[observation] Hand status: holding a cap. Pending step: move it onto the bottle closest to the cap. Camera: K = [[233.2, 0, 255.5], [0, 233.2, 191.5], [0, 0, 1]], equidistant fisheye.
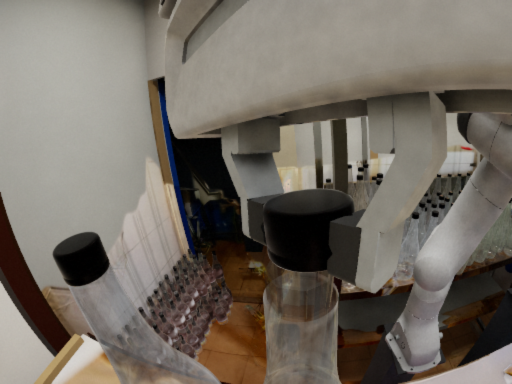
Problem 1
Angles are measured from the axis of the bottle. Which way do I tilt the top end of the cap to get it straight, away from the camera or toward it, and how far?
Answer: Toward the camera, 4 degrees
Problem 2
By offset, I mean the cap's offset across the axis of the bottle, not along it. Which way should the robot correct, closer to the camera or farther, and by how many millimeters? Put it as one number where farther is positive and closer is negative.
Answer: -4.9 mm
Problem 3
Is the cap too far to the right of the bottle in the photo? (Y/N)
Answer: Y
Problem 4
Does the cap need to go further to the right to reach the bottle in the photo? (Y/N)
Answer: N
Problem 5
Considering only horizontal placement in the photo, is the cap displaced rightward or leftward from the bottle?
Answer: It's displaced rightward.
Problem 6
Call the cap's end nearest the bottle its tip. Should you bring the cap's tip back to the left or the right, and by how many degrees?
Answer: The left, 3°
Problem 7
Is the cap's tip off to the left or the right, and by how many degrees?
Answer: The right, 3°
